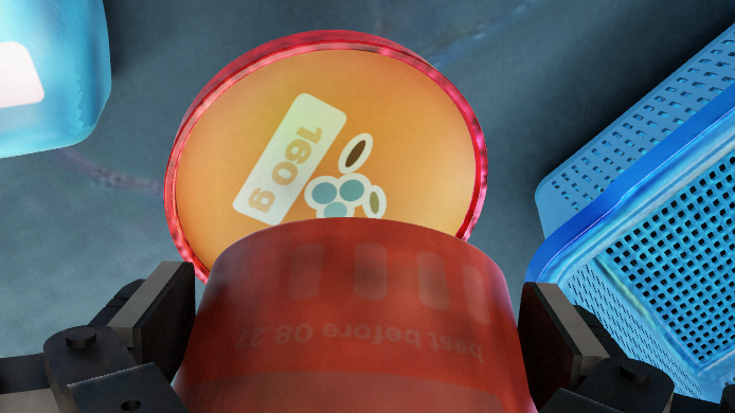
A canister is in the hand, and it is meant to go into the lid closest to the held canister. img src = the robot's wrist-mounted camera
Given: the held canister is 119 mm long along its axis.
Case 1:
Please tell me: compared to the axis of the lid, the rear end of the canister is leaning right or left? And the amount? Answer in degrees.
Left, 17°
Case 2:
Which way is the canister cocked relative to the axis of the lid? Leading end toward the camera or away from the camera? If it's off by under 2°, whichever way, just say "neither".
Toward
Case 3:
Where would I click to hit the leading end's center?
(357, 290)
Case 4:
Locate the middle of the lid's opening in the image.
(332, 200)
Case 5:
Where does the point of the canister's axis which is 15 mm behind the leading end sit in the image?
(355, 340)
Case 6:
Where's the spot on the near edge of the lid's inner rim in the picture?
(290, 55)
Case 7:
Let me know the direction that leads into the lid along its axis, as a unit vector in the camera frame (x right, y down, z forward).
[-0.17, -0.49, 0.85]
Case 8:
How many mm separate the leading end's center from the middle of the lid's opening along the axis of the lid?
48.4 mm
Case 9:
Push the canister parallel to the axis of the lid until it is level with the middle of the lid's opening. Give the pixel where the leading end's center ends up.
(331, 202)
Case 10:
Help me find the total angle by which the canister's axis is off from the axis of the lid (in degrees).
28°
